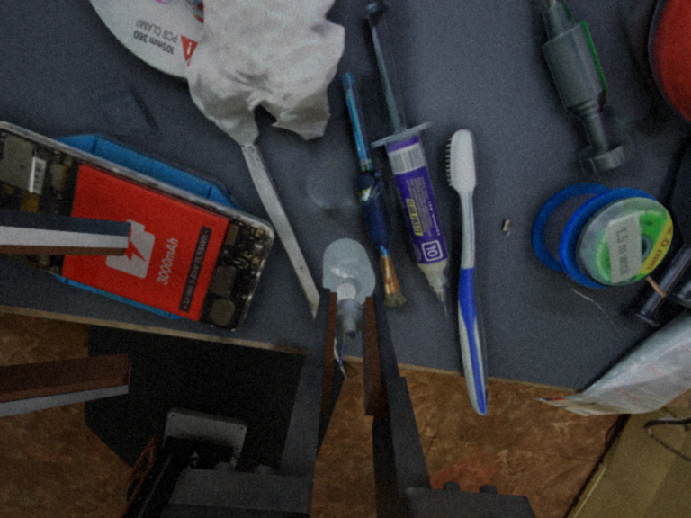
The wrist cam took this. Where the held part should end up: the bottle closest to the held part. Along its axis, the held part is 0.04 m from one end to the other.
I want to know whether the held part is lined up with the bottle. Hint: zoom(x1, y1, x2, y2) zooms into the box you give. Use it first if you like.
zoom(310, 260, 410, 360)
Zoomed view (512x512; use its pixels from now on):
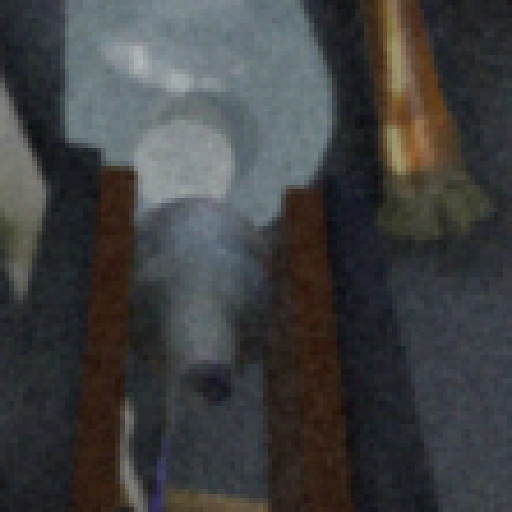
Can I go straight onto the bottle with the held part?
Not yet. Move the held part 3.3 mm closer to the camera. Then push it straight on.
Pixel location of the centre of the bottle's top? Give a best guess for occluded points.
[182, 167]
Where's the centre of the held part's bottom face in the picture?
[194, 264]
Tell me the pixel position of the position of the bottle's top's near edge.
[177, 120]
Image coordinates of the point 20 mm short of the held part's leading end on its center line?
[204, 385]
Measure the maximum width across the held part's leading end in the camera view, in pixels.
147
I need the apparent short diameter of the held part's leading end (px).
132
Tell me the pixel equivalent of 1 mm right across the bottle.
10.7
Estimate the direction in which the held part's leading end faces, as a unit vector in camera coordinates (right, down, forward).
[-0.03, -0.31, 0.95]
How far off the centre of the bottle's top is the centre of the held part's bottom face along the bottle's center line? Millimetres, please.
13.1 mm
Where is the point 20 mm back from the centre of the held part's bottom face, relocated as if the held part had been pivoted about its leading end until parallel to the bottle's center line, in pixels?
[208, 388]
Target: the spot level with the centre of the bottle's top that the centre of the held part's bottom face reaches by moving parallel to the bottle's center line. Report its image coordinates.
[186, 199]
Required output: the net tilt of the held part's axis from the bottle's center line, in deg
1
